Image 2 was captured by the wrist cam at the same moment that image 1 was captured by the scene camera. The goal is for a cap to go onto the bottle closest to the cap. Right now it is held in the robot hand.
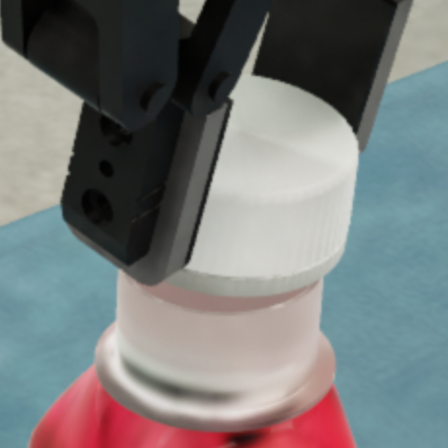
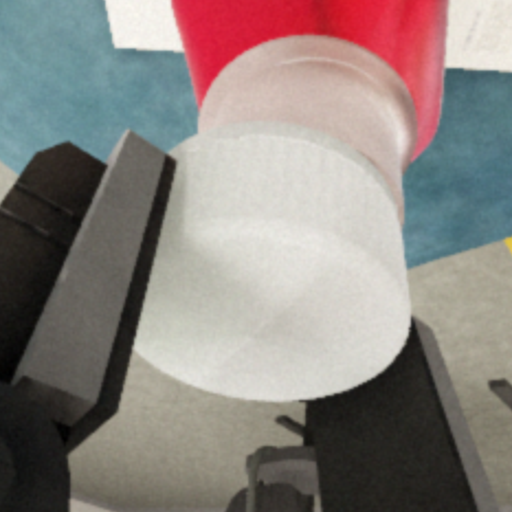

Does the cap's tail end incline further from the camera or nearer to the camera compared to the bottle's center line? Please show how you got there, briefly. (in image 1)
Leading end at [224, 228]
10 mm back along its center line: [230, 178]
If it were straight, that would be at [226, 177]
The difference has a component of 1.2 px nearer to the camera
At about 3.05 px/mm, that's 1.2 / 3.05 = 0.4 mm
Its tail end leans asin(0.4 / 10) = 2° that way, so its leading end points further from the camera
=> nearer

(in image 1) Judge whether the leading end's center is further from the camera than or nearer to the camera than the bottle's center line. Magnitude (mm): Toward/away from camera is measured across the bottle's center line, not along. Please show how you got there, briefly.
Image 1: leading end at [224, 228], bottle at [221, 259]
Image 2: leading end at [264, 235], bottle at [293, 223]
Let g be the gap along the axis, d the offset away from image 1's camera, and s the offset to the right in image 1
s ≈ 0.2 mm
In image 1 it looks 5.3 mm out along the axis: 0.85 g + 0.53 d = 5.3
In image 2 it looks -4.4 mm across the axis (right is positive): -1.0 d + 0.02 s = -4.4
Solving: g = 3.5 mm, d = 4.4 mm
=> further, 4.4 mm

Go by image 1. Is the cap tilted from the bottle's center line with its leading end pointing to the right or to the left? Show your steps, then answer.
Leading end at [224, 228]
10 mm back along its center line: [230, 178]
If it were straight, that would be at [226, 177]
The difference has a component of 4.1 px to the right
At about 5.99 px/mm, that's 4.1 / 5.99 = 0.7 mm
Its tail end leans asin(0.7 / 10) = 4° that way, so its leading end points to the left
=> left

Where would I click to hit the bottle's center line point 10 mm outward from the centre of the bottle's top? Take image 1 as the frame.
[224, 208]

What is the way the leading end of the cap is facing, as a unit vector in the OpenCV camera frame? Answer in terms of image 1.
[-0.10, 0.83, 0.55]

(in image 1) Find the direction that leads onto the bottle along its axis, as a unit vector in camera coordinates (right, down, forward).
[-0.03, 0.85, 0.52]

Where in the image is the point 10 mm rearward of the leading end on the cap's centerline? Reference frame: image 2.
[258, 282]

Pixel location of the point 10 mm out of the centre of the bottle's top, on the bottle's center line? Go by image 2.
[287, 271]

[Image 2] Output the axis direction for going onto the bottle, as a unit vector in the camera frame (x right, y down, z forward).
[0.17, -0.79, 0.59]

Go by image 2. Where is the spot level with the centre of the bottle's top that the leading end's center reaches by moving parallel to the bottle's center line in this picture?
[266, 219]

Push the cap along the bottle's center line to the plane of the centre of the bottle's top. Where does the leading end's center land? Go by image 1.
[223, 245]

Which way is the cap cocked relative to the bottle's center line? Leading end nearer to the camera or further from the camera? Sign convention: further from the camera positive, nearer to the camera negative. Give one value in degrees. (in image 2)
4

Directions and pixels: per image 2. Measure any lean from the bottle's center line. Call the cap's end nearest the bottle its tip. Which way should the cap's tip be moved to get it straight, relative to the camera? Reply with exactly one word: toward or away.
toward
